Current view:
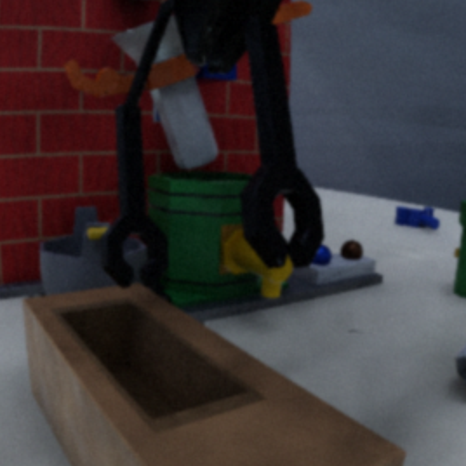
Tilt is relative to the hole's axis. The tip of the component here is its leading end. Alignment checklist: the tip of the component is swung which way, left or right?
right
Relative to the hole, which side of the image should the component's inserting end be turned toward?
Left
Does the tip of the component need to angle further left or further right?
Further left
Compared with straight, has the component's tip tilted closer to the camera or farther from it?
Closer to the camera.
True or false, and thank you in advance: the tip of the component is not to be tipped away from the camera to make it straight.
False
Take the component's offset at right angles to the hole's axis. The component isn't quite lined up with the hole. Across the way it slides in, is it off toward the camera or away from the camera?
toward
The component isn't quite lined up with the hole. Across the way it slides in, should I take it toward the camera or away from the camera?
away
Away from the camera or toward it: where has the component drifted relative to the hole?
Toward it
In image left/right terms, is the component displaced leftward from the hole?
No
